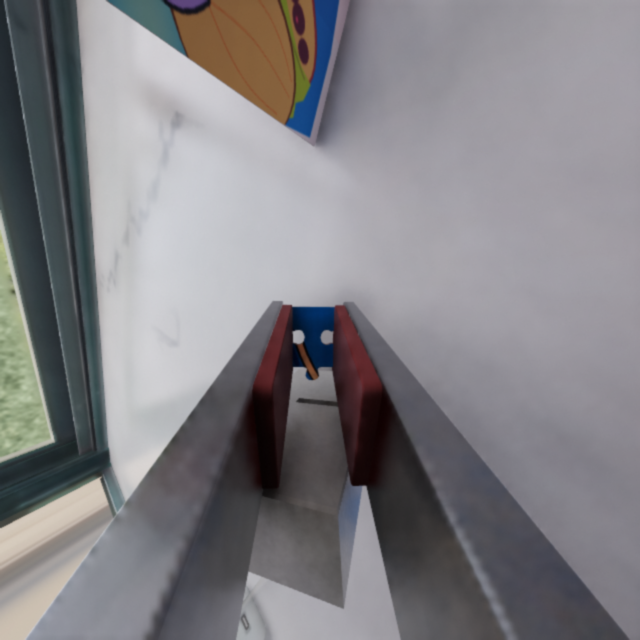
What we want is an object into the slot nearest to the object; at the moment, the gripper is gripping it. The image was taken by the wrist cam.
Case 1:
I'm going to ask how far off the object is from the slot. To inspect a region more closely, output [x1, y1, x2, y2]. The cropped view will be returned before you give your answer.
[210, 280, 380, 450]
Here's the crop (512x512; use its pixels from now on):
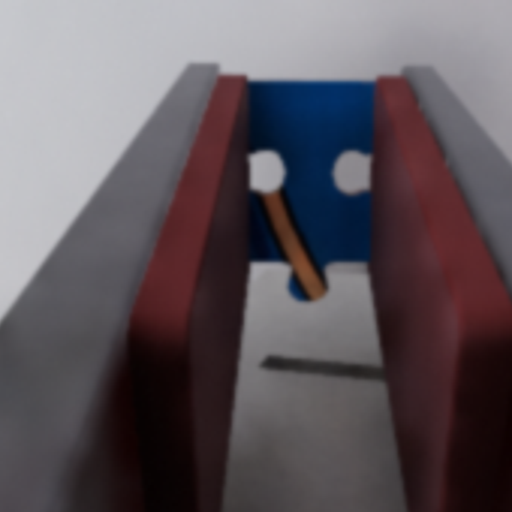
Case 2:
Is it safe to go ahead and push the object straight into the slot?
Not yet. Tilt the object's tail end 4° left, pivoting on its leading end. Turn it 21° clockwise, as seen from its tail end. Move the object 0.19 cm right and 0.24 cm to the near side. Then push it straight in.
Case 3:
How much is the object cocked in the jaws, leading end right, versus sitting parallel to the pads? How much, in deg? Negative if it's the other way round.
0
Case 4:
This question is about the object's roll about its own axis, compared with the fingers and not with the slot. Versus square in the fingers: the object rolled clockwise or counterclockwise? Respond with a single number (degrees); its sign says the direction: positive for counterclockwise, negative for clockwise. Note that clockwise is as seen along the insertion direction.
0
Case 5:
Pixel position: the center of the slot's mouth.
(329, 368)
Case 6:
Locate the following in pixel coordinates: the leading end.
(307, 299)
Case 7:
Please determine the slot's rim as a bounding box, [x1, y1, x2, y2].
[257, 355, 404, 382]
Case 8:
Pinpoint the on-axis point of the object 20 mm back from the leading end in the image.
(309, 124)
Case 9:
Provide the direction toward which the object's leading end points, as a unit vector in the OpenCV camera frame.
[-0.01, 0.99, 0.12]
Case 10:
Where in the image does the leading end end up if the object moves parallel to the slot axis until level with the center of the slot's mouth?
(312, 359)
